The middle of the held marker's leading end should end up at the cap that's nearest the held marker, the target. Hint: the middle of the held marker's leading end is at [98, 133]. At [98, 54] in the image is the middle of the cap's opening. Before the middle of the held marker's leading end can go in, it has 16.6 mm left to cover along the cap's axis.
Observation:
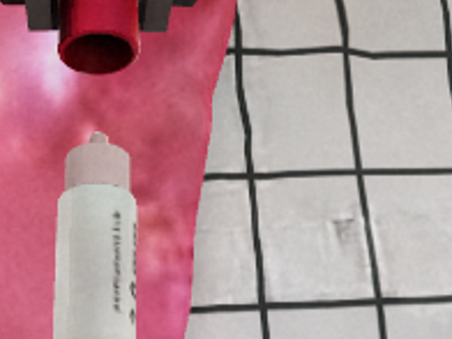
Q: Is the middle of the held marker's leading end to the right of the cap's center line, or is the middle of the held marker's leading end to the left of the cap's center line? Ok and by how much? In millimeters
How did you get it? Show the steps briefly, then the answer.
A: Leading end at [98, 133], cap at [98, 54]
Gap along the axis ≈ 16.6 mm
Pushed straight in, it lands at [98, 59]
Its miss has a component of 0.0 px to the right
Scale that way ≈ 4.97 px/mm
Offset = 0.0 / 4.97 = 0.0 mm
Final answer: 0.0 mm
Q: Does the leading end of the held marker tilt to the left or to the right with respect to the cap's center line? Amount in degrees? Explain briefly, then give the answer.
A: Leading end at [98, 133]
30 mm back along its center line: [95, 272]
If it were straight, that would be at [98, 276]
The difference has a component of 2.2 px to the left
At about 5.33 px/mm, that's 2.2 / 5.33 = 0.4 mm
Its tail end leans asin(0.4 / 30) = 1° that way, so its leading end points to the right
Final answer: right, 1°
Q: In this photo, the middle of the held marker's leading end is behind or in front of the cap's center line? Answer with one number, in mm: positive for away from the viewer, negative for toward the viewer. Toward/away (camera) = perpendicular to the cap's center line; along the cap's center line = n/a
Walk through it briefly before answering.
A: Leading end at [98, 133], cap at [98, 54]
Gap along the axis ≈ 16.6 mm
Pushed straight in, it lands at [98, 59]
Its miss has a component of 4.9 px away from the viewer
Scale that way ≈ 2.85 px/mm
Offset = 4.9 / 2.85 = 1.7 mm
Final answer: 1.7
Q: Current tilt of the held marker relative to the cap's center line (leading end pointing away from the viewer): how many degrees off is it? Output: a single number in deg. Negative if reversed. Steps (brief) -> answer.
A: Leading end at [98, 133]
30 mm back along its center line: [95, 272]
If it were straight, that would be at [98, 276]
The difference has a component of 4.2 px toward the viewer
At about 1.82 px/mm, that's 4.2 / 1.82 = 2.3 mm
Its tail end leans asin(2.3 / 30) = 4° that way, so its leading end points away from the viewer
Final answer: 4
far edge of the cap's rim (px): [98, 73]
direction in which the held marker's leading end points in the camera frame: [0.02, -0.94, 0.33]
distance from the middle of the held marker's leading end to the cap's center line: 1.7 mm
